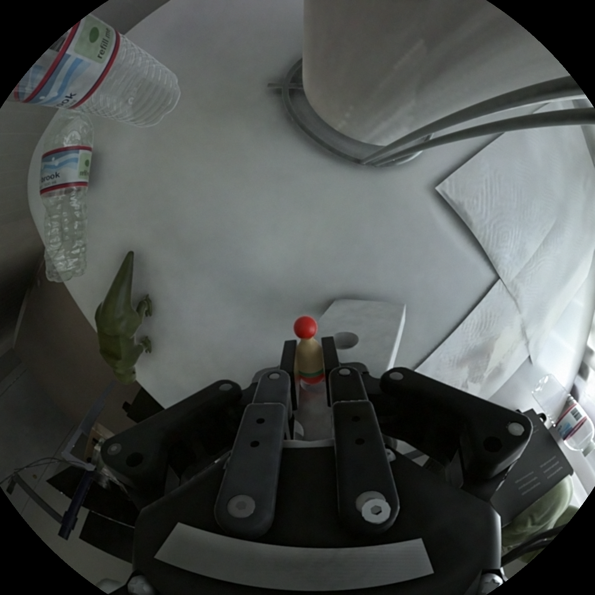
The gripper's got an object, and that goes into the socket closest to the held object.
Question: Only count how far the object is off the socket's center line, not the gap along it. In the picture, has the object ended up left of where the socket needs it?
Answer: Yes
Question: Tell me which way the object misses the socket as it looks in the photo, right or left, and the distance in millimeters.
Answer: Left, 3 millimeters
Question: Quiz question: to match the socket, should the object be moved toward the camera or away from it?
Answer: Toward it
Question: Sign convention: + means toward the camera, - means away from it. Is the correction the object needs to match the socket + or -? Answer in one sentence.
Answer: The correction is +.
